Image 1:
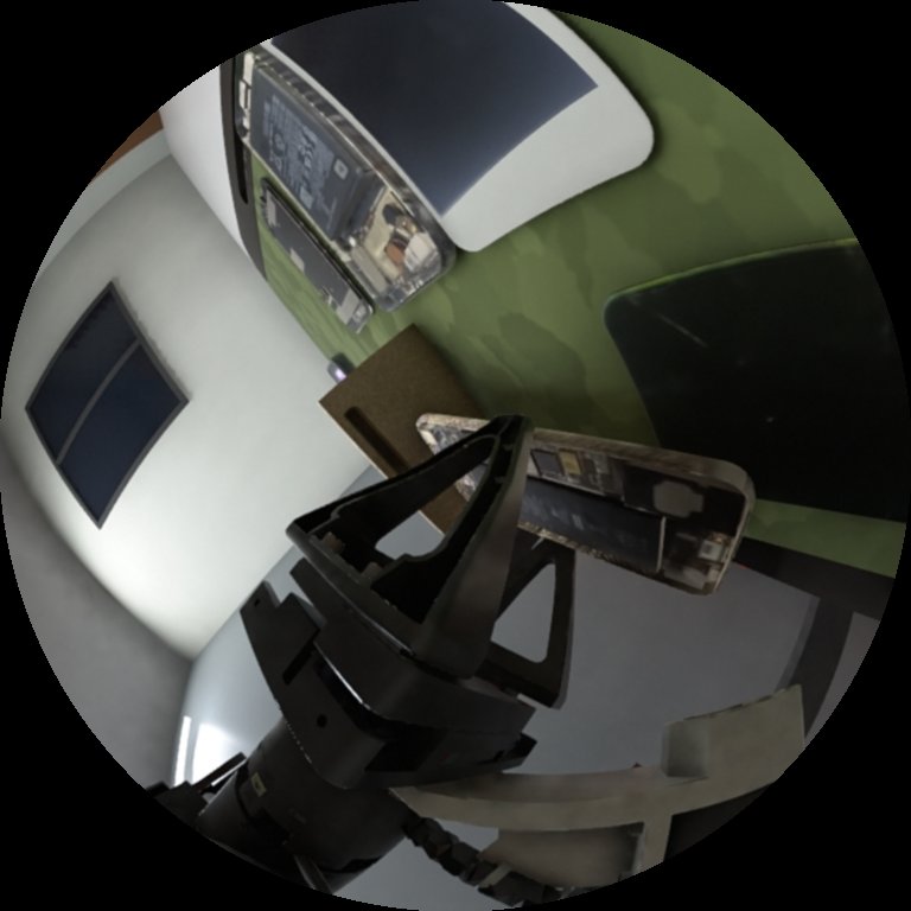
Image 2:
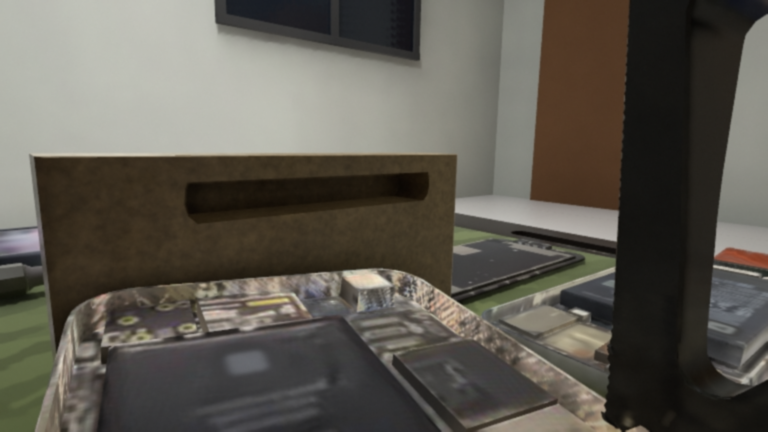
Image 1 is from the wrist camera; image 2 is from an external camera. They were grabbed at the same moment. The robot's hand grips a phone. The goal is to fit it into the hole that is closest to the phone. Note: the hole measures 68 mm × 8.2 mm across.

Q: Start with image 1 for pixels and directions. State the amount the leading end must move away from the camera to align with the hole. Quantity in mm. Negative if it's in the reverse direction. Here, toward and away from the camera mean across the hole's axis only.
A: -27
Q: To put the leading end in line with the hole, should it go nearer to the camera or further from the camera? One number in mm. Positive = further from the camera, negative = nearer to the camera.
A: -27
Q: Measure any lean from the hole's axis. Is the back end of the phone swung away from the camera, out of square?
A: Yes
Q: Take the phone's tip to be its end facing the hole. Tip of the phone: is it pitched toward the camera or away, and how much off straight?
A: Toward, 13°
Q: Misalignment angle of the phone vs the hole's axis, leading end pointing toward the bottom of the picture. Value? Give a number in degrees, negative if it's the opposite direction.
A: -1
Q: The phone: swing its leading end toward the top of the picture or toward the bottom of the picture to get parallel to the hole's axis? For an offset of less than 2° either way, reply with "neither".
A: neither
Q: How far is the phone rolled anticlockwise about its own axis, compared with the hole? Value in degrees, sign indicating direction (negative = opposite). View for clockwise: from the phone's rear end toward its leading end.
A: -3
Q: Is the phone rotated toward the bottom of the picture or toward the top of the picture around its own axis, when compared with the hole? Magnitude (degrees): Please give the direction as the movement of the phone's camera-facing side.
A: Up, 3°
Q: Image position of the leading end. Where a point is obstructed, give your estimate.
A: (445, 462)
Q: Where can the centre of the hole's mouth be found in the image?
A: (392, 457)
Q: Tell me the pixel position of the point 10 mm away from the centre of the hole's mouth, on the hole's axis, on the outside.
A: (398, 460)
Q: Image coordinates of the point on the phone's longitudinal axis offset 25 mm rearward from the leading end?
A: (477, 472)
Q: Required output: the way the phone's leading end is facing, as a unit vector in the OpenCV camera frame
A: [-0.63, -0.18, 0.76]
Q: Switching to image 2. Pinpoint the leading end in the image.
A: (267, 289)
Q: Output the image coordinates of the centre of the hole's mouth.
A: (332, 193)
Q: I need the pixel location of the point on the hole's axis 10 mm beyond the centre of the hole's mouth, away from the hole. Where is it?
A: (357, 197)
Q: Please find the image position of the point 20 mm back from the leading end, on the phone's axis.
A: (297, 334)
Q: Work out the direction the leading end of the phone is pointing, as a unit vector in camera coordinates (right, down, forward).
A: [-0.48, -0.25, 0.84]
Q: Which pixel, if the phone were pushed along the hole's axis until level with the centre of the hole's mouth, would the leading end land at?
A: (254, 282)
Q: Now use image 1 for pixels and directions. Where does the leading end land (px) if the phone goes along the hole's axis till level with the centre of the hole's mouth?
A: (440, 461)
